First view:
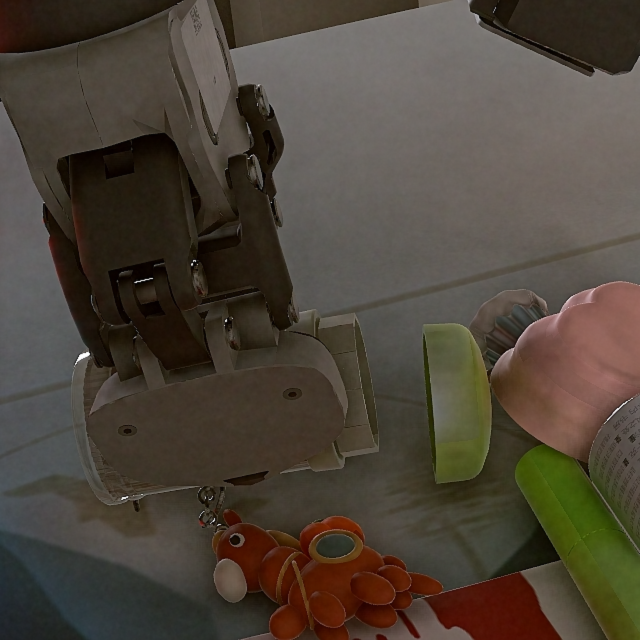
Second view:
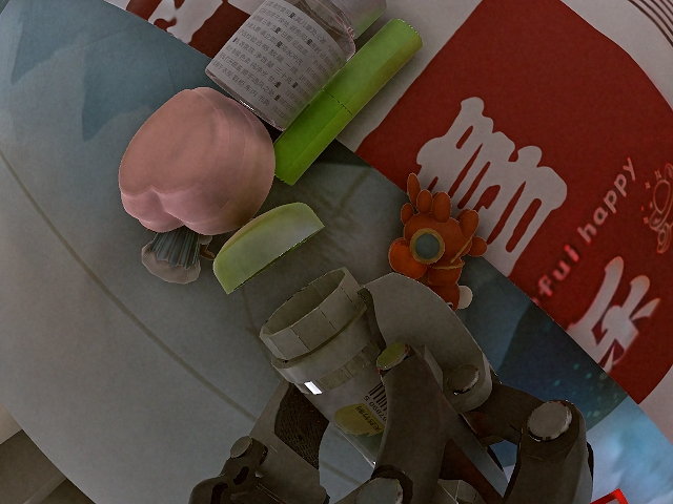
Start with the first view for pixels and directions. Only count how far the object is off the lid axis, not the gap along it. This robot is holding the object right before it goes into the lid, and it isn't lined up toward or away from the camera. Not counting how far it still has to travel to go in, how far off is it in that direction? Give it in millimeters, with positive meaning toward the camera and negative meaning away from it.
+9.8 mm

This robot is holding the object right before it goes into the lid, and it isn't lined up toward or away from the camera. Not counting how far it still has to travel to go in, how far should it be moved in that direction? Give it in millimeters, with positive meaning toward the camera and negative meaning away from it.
-9.8 mm

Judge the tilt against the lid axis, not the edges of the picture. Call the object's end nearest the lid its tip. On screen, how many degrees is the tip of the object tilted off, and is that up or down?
5.0°, up

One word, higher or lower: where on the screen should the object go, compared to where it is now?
lower

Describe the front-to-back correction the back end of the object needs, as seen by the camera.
Leaning toward the camera

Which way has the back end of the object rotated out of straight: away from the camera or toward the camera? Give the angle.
Away from the camera, 4.0°
